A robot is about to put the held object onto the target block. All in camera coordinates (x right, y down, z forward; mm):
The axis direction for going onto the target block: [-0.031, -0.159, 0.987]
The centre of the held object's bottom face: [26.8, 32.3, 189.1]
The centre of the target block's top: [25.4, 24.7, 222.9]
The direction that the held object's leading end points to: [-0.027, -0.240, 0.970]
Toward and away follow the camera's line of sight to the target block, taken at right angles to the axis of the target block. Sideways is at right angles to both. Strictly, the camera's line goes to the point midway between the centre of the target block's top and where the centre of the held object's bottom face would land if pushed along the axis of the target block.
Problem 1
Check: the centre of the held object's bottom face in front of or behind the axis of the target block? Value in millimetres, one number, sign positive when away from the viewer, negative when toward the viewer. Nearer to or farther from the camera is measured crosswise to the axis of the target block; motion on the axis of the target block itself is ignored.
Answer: 2.0

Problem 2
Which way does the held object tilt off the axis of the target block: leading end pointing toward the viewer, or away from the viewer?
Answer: Toward

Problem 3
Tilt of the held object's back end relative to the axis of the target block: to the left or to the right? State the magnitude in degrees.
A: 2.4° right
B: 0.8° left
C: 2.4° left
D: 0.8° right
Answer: C
